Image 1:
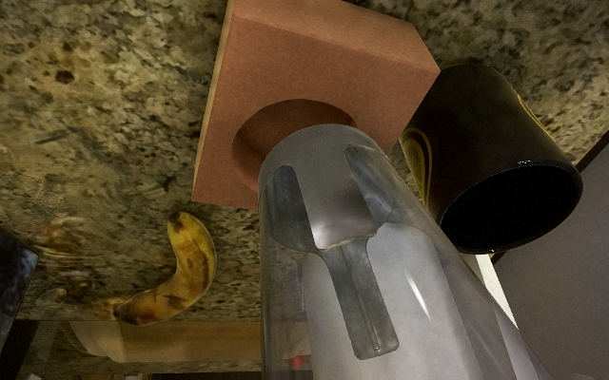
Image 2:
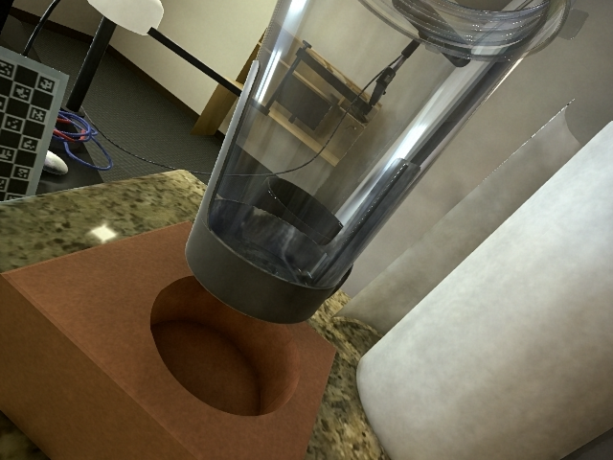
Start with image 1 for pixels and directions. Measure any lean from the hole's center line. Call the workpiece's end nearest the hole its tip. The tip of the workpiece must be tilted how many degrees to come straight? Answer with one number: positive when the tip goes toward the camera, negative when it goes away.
+6°
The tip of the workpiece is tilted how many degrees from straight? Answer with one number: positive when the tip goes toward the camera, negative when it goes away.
-6°
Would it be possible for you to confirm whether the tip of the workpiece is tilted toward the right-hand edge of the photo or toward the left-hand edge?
It is tilted toward the left-hand edge.
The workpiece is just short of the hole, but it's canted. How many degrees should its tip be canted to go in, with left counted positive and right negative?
-6°
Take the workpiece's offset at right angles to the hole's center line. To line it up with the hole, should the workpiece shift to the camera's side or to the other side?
the other side
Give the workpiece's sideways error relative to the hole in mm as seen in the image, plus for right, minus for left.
+10.9 mm
